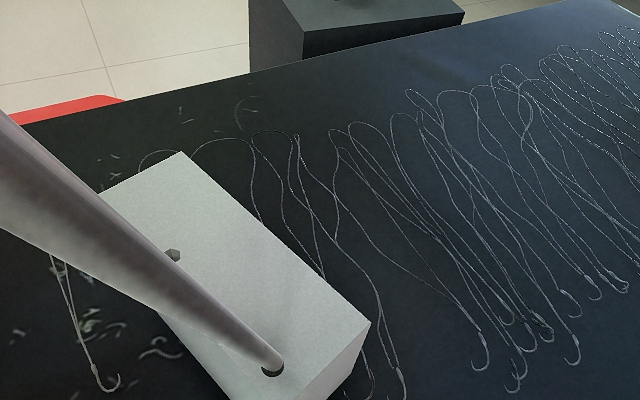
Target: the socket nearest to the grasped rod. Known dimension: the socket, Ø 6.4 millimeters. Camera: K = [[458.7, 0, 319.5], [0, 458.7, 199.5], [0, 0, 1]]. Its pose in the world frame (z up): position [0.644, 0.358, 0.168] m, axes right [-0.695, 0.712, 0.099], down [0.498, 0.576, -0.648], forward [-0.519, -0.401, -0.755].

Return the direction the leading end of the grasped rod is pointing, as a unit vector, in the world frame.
[-0.30, -0.09, -0.95]
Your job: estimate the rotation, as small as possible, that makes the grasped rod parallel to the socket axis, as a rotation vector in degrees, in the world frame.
[5, -17, 0]
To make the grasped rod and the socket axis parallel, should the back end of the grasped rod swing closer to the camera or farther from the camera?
Farther
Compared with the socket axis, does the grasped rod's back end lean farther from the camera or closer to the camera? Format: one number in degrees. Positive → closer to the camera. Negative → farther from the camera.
16
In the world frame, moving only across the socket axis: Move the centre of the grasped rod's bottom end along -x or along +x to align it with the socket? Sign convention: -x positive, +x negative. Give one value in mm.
0
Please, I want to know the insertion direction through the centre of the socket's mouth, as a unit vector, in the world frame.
[0.00, 0.00, -1.00]
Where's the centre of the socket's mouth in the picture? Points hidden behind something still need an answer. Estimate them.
[272, 365]
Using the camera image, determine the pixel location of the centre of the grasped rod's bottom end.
[273, 361]
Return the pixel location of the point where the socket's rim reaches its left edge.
[260, 365]
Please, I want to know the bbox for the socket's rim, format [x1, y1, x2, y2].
[260, 354, 284, 377]
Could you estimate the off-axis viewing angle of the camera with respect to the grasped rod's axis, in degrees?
10
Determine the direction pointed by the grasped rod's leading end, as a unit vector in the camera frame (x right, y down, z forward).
[0.05, 0.42, 0.91]
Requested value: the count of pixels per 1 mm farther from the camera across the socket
3.6
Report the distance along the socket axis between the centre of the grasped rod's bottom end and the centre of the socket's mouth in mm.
2 mm
